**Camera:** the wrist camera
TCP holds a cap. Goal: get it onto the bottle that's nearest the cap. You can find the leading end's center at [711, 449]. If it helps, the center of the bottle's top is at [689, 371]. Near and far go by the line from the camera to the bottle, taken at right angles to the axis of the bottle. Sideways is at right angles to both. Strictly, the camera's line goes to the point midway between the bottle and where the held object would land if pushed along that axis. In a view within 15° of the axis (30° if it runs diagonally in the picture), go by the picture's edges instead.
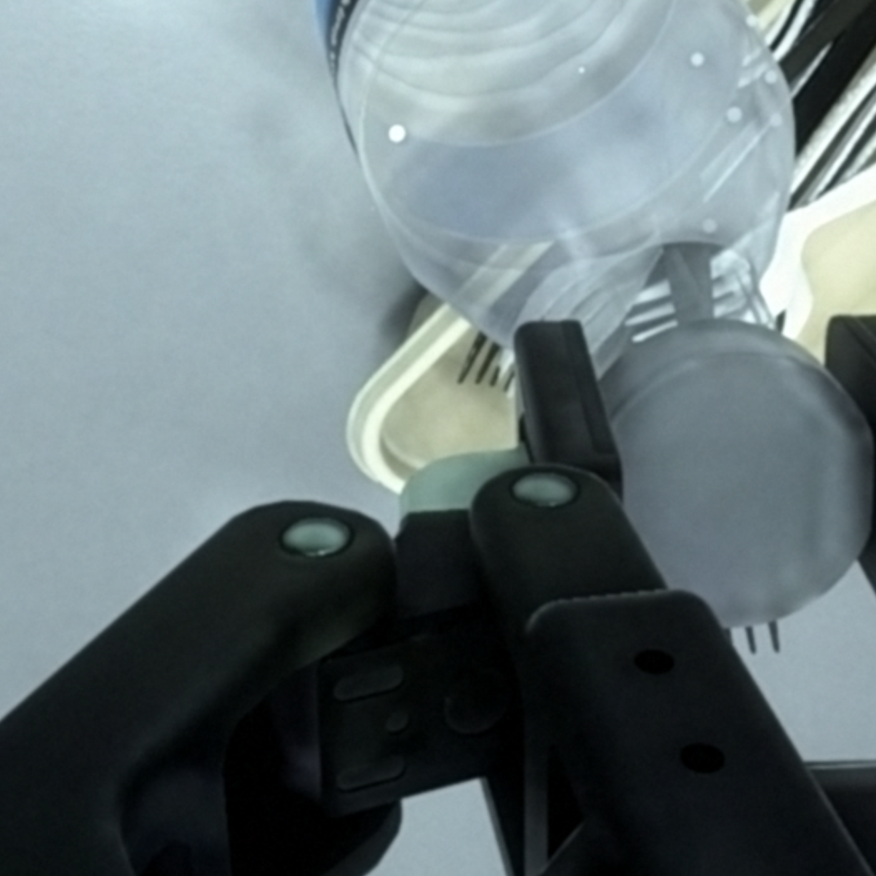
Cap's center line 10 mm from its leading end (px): [730, 486]
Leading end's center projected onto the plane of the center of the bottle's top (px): [663, 348]
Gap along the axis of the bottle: 16.3 mm
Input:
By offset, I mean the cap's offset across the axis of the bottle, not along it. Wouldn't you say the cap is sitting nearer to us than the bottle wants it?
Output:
Yes
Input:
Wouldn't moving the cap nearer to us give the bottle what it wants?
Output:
No
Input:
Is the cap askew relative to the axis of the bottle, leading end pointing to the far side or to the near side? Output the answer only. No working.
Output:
Far side
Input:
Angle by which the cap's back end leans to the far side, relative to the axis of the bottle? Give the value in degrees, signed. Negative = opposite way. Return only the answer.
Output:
-26.5
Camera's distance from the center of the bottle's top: 18.3 cm
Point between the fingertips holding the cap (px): [698, 398]
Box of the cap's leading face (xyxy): [572, 316, 849, 579]
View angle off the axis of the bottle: 47.2°
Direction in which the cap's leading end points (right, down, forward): [-0.02, -0.18, 0.98]
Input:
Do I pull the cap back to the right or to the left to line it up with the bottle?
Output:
right
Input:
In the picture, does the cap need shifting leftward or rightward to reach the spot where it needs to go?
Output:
It needs shifting rightward.
